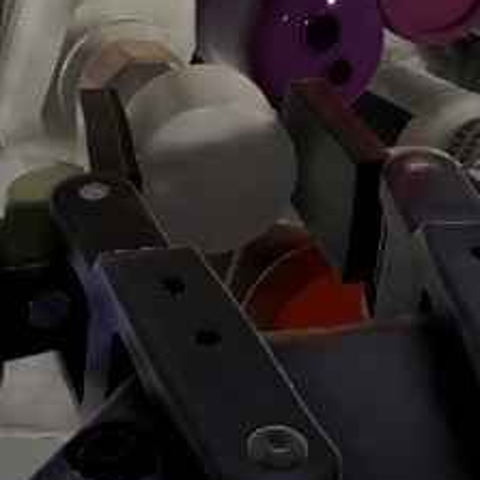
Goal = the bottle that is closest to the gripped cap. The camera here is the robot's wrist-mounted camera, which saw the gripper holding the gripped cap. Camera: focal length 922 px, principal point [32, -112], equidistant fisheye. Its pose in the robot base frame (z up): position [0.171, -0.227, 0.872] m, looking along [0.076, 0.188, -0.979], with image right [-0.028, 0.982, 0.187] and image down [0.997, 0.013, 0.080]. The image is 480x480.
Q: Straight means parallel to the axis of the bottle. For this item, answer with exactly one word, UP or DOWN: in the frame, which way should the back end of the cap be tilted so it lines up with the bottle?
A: UP

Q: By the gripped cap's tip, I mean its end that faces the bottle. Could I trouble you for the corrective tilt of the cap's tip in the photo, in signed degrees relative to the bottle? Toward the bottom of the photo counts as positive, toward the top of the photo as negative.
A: +5°

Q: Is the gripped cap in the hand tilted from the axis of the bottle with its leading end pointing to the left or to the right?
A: Right

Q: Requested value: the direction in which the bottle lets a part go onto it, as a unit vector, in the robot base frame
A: [0.00, 0.00, -1.00]

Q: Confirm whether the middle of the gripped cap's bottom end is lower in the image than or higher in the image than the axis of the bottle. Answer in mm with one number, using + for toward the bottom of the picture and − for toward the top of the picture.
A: -1

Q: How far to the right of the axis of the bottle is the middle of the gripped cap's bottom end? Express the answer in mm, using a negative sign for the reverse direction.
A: +2

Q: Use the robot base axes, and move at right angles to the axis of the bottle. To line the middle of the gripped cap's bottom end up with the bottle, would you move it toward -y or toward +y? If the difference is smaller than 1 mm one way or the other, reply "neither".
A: -y

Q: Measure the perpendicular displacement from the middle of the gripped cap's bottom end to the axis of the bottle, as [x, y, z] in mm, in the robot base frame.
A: [0.7, -2.3, 0.0]

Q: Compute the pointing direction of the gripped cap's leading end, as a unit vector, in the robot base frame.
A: [-0.09, 0.17, -0.98]

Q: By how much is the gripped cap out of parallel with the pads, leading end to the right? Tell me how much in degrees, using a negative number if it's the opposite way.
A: 0
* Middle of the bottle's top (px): [151, 111]
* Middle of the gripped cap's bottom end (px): [195, 139]
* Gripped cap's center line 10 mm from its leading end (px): [205, 162]
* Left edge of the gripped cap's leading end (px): [115, 141]
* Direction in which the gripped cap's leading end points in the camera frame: [-0.02, -0.16, 0.99]
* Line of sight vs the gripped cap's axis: 27 degrees
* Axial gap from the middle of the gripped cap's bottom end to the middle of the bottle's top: 20 mm
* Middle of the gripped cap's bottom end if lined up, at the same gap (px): [183, 143]
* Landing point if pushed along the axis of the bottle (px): [162, 107]
